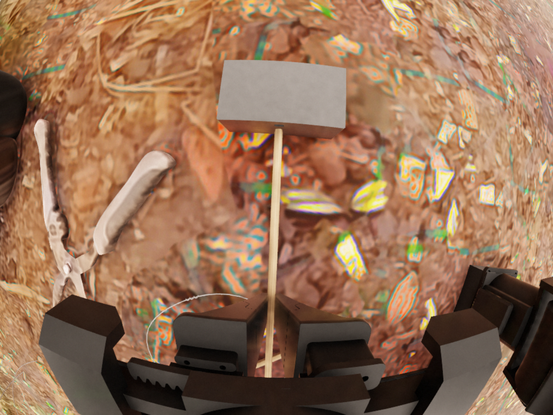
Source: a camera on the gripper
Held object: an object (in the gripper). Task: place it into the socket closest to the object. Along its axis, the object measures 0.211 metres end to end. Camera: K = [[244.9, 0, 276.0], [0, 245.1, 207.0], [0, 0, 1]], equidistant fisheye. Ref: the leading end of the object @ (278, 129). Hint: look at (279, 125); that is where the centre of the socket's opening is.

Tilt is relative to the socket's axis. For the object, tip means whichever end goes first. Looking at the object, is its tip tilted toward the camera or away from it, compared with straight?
away
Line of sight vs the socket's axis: 76°

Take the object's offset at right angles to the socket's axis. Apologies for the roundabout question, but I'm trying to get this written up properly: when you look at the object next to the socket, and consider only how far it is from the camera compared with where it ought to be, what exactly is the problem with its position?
It's too far from the camera
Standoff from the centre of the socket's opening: 1 mm
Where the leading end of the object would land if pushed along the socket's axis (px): (278, 128)
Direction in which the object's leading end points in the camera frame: [0.04, -1.00, 0.00]

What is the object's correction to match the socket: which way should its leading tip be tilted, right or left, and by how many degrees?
Right, 2 degrees

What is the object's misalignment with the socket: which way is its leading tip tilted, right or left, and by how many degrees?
Left, 2 degrees
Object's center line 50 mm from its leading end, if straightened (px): (273, 208)
